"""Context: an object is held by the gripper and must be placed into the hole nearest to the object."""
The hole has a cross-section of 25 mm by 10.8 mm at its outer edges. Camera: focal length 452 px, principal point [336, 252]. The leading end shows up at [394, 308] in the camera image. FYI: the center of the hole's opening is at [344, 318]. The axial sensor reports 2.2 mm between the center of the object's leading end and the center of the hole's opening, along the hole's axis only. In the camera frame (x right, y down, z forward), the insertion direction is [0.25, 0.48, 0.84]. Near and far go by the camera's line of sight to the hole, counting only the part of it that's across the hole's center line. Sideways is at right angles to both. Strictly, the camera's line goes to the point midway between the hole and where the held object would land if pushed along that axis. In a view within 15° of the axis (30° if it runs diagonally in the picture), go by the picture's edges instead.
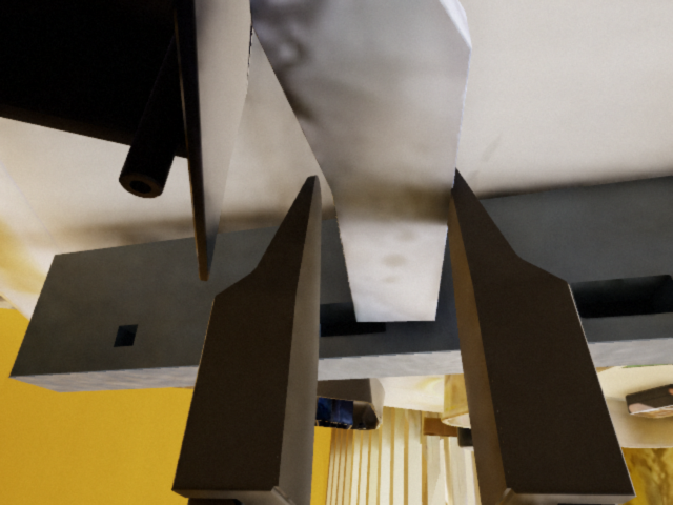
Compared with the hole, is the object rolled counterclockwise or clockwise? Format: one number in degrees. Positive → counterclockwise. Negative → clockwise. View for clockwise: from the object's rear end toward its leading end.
-1
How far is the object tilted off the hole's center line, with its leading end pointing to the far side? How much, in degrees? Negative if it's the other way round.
0
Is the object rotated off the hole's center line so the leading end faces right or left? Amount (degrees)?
Left, 6 degrees
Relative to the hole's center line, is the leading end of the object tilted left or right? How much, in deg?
Left, 6 degrees
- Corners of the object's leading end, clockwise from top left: [356, 295], [433, 293], [435, 321], [355, 323]
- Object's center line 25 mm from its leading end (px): [390, 265]
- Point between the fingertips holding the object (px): [381, 181]
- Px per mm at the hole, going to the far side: 3.0
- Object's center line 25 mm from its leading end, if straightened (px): [380, 270]
